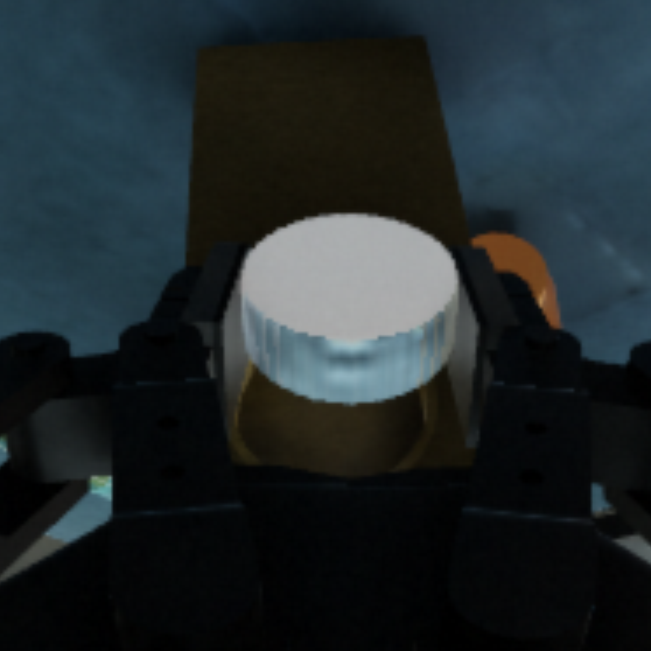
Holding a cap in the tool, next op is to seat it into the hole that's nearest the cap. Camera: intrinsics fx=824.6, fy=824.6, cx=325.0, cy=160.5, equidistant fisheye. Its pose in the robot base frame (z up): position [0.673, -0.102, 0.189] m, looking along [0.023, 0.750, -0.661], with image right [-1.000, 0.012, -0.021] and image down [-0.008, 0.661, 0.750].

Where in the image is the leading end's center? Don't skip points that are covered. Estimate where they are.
(349,330)

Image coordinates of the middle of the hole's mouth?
(330,398)

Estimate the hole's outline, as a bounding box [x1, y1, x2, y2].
[233, 316, 427, 490]

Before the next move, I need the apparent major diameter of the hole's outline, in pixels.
194 px

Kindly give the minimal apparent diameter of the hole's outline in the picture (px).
173 px

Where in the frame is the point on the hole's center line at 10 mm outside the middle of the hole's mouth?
(330,377)

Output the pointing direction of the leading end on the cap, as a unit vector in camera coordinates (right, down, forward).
[0.00, 0.88, 0.47]

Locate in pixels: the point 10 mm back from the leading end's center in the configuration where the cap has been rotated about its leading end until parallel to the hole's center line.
(349,302)

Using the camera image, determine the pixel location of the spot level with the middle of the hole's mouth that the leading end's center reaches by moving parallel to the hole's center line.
(347,380)

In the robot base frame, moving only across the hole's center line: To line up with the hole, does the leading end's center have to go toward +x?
yes

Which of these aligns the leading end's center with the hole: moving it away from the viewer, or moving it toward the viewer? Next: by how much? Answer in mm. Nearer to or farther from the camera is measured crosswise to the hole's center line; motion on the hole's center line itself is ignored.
toward, 4.2 mm

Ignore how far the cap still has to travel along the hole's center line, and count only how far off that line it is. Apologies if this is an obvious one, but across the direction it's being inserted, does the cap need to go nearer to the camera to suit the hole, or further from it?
nearer

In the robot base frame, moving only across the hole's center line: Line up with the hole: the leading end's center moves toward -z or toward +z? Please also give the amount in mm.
+z, 4.3 mm

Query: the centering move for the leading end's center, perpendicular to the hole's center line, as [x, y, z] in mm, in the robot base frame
[3.5, 0.0, 4.3]

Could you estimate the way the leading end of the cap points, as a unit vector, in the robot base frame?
[0.00, 0.94, 0.35]

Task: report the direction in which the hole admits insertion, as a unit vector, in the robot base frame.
[0.00, 1.00, 0.00]

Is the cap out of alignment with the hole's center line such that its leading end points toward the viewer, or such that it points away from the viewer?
toward

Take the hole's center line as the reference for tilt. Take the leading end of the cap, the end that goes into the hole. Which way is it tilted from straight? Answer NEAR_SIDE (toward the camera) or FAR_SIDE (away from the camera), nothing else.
NEAR_SIDE
